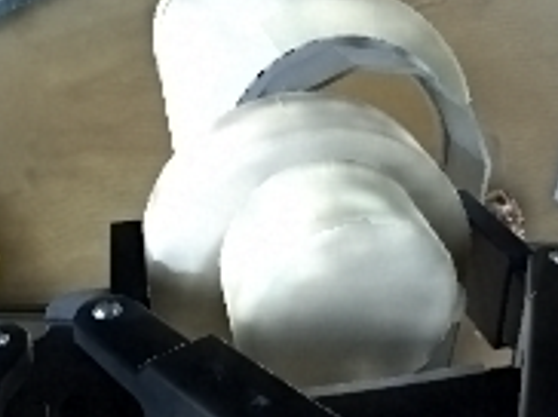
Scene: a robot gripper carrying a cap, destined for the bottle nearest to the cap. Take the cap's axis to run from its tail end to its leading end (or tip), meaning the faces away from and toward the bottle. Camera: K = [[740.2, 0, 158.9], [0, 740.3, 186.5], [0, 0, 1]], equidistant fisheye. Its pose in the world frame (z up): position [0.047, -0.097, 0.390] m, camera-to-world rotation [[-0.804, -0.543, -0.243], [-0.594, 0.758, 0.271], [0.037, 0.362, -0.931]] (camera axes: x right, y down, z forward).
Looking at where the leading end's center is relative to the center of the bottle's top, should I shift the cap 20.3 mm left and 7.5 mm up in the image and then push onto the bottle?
No. That move goes the wrong way. Swing the cap's tail end 5 deg up in the image, pivoting on its leading end. Shift the cap 20.3 mm right and 7.5 mm up in the image. Then slide it straight on.
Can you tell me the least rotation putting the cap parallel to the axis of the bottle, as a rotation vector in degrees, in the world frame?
[4, 3, 0]
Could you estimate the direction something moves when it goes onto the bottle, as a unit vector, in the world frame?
[0.00, 0.00, -1.00]
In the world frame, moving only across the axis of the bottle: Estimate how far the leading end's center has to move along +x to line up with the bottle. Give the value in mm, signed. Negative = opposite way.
-11.9
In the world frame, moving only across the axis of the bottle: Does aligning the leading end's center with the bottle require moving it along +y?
No
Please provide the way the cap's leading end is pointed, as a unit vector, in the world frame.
[0.06, -0.07, -1.00]
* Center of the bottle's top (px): (373, 193)
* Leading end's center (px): (294, 233)
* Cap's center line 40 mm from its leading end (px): (335, 339)
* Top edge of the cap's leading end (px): (307, 89)
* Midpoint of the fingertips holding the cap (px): (289, 232)
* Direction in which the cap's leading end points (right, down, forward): [-0.04, -0.45, 0.89]
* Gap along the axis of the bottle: 5.6 mm
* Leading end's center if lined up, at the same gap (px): (380, 201)
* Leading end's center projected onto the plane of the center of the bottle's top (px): (289, 223)
